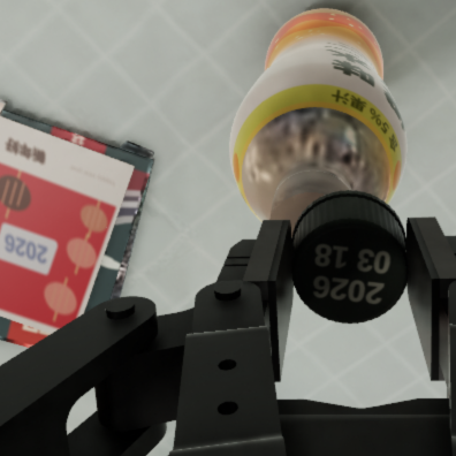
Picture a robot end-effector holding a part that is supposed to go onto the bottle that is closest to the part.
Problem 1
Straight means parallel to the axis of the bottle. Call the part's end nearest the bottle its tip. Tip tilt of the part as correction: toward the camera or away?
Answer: As correction, the tip should be tilted 3° toward the camera.

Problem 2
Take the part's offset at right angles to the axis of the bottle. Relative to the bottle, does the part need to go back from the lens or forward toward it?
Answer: Back from the lens, 3 mm.

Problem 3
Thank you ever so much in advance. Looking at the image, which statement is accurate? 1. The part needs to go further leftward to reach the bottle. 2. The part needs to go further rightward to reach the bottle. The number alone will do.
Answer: 1
